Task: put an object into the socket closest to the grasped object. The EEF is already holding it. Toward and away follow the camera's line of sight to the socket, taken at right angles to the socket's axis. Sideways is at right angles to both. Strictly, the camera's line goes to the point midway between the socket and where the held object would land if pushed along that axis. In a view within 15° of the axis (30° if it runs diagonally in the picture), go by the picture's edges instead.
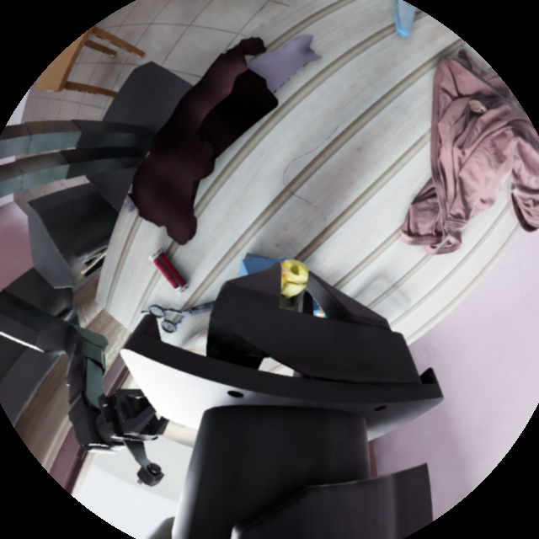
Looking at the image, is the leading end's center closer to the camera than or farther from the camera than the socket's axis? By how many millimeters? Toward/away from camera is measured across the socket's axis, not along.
0 mm
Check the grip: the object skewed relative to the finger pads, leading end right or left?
left
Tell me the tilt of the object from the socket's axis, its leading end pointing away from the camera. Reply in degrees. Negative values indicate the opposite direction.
3
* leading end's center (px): (284, 291)
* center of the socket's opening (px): (282, 292)
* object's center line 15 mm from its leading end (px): (291, 277)
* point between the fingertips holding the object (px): (290, 274)
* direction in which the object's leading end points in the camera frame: [-0.29, 0.66, 0.70]
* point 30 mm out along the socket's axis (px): (298, 263)
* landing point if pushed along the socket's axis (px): (283, 293)
